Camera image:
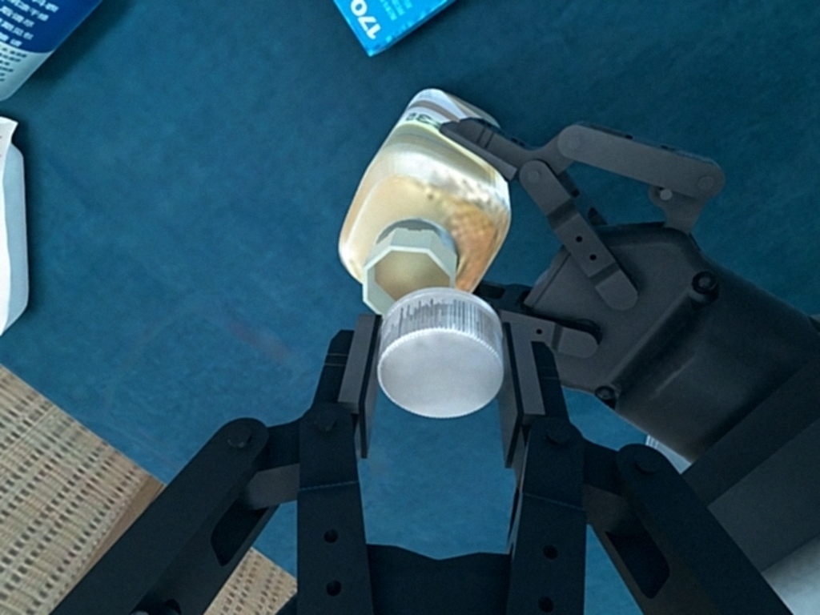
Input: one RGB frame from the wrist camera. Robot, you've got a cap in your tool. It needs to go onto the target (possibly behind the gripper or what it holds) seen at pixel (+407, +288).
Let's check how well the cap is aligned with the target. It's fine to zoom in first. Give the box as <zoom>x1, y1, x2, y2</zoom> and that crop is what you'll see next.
<zoom>340, 200, 590, 450</zoom>
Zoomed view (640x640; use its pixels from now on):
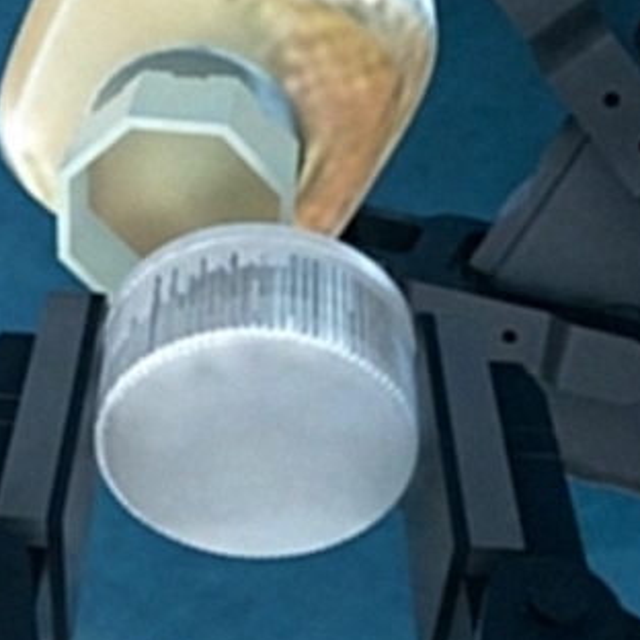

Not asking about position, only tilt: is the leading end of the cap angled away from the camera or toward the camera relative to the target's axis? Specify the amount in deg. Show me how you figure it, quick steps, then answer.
If it were straight, the cap would be seen about 35° from end-on
It's seen about 41° from end-on
Its back end leans 41 - 35 = 6° away from the camera, so its leading end points toward the camera
=> toward, 6°

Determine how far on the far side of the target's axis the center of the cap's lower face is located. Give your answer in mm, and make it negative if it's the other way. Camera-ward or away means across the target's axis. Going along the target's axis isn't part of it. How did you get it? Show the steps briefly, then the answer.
Leading end at (258, 347), target at (171, 227)
Gap along the axis ≈ 12.4 mm
Pushed straight on, it lands at (265, 291)
Its miss has a component of 44.6 px away from the camera
Scale that way ≈ 6.81 px/mm
Offset = 44.6 / 6.81 = 6.5 mm
=> 6.5

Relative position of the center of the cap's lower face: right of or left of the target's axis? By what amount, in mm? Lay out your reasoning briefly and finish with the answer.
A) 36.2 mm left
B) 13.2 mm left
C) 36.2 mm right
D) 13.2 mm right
Leading end at (258, 347), target at (171, 227)
Gap along the axis ≈ 12.4 mm
Pushed straight on, it lands at (265, 291)
Its miss has a component of 105.3 px right
Scale that way ≈ 7.97 px/mm
Offset = 105.3 / 7.97 = 13.2 mm
=> D

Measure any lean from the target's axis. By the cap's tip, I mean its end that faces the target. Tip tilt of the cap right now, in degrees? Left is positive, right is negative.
+4°

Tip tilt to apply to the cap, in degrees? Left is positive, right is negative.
-4°
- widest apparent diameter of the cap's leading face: 311 px
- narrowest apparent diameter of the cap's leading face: 232 px
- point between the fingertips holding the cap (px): (256, 391)
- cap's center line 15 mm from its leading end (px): (255, 437)
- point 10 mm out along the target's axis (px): (160, 268)
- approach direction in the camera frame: [0.13, -0.52, 0.85]
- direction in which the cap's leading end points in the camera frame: [0.07, -0.62, 0.78]
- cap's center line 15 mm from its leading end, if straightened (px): (247, 424)
